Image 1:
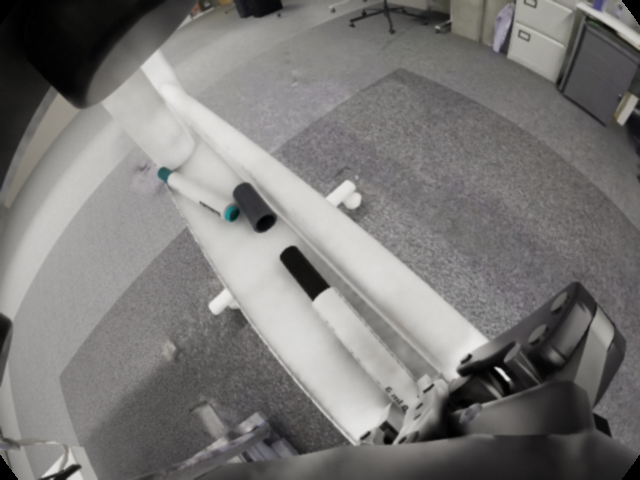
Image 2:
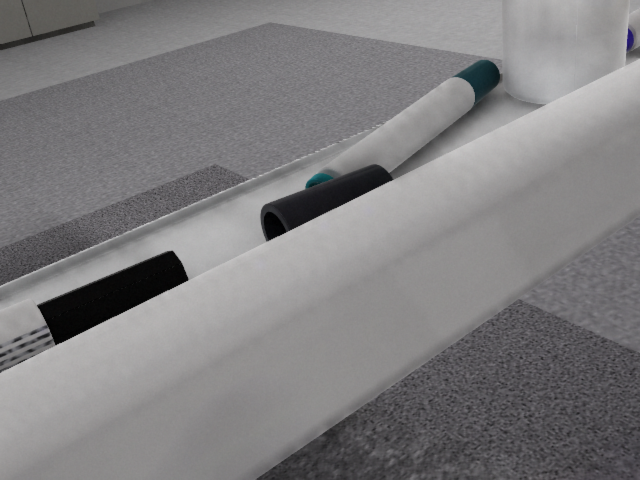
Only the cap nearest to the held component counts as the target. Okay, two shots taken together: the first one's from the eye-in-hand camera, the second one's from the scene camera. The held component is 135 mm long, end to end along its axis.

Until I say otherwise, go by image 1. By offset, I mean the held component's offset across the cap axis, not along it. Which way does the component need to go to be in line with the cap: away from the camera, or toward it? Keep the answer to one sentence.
It needs to go away from the camera.
